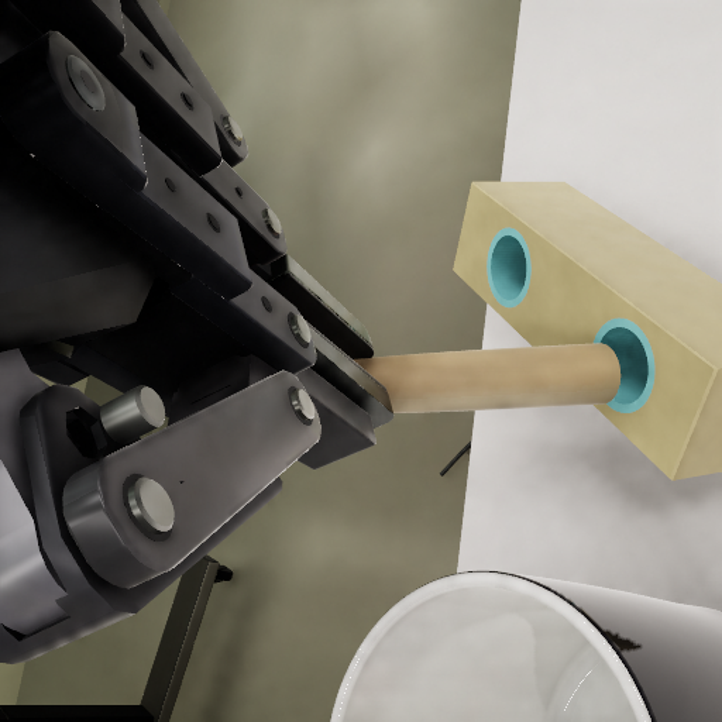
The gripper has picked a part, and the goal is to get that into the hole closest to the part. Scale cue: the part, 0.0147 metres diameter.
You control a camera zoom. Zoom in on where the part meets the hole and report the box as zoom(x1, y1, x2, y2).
zoom(370, 190, 720, 540)
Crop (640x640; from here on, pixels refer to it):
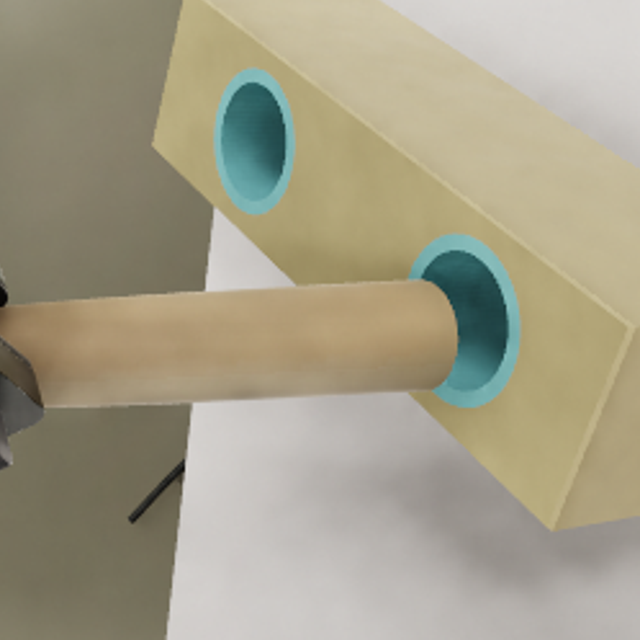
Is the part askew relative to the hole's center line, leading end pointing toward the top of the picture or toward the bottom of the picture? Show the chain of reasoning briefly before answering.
Leading end at (420, 335)
50 mm back along its center line: (83, 353)
If it were straight, that would be at (83, 372)
The difference has a component of 19.1 px toward the top of the picture
At about 8.39 px/mm, that's 19.1 / 8.39 = 2.3 mm
Its back end leans asin(2.3 / 50) = 3° that way, so its leading end points toward the bottom of the picture
Final answer: down
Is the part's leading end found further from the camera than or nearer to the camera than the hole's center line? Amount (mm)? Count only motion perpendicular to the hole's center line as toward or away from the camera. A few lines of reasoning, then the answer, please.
Leading end at (420, 335), hole at (458, 320)
Gap along the axis ≈ 5.6 mm
Pushed straight in, it lands at (454, 331)
Its miss has a component of 5.8 px further from the camera
Scale that way ≈ 4.98 px/mm
Offset = 5.8 / 4.98 = 1.2 mm
Final answer: 1.2 mm further
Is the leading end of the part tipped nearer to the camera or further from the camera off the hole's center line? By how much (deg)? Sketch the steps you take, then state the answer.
Leading end at (420, 335)
50 mm back along its center line: (83, 353)
If it were straight, that would be at (83, 372)
The difference has a component of 1.9 px nearer to the camera
At about 3.72 px/mm, that's 1.9 / 3.72 = 0.5 mm
Its back end leans asin(0.5 / 50) = 1° that way, so its leading end points further from the camera
Final answer: 1° further
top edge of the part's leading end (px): (415, 279)
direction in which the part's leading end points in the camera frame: [0.92, -0.04, 0.40]
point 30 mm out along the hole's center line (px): (267, 341)
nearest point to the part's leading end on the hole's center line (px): (424, 324)
